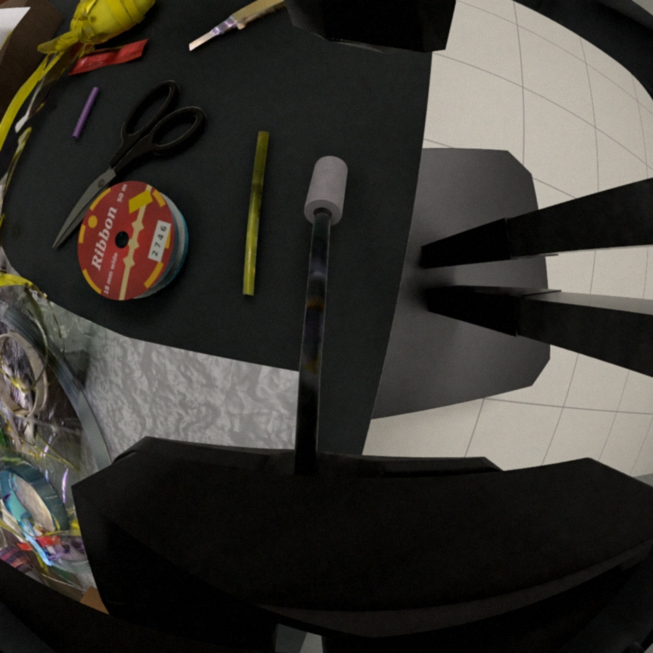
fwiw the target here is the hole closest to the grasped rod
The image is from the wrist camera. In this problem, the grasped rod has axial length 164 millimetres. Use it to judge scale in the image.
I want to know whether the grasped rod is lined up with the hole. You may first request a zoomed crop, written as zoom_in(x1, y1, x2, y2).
zoom_in(260, 180, 360, 280)
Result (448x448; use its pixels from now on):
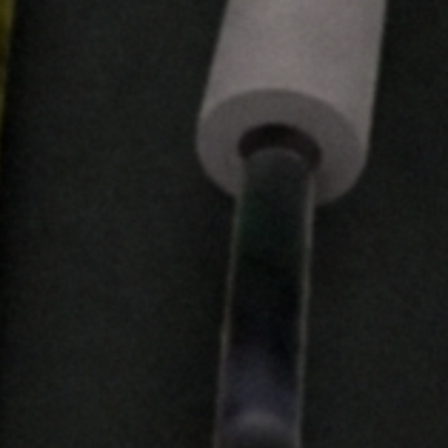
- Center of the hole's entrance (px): (279, 151)
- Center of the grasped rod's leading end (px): (277, 164)
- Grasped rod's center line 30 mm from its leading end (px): (260, 394)
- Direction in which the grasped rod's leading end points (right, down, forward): [0.05, -0.91, 0.40]
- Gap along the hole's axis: 1.6 mm
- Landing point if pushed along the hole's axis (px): (279, 154)

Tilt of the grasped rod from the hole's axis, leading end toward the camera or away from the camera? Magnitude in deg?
Toward, 3 degrees

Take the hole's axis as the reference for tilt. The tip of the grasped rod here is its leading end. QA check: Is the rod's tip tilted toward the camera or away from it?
The tip is tilted 3° toward the camera.

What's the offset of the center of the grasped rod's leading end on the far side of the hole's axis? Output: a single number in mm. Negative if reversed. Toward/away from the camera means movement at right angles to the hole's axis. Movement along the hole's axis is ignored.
+0.5
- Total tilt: 5 degrees
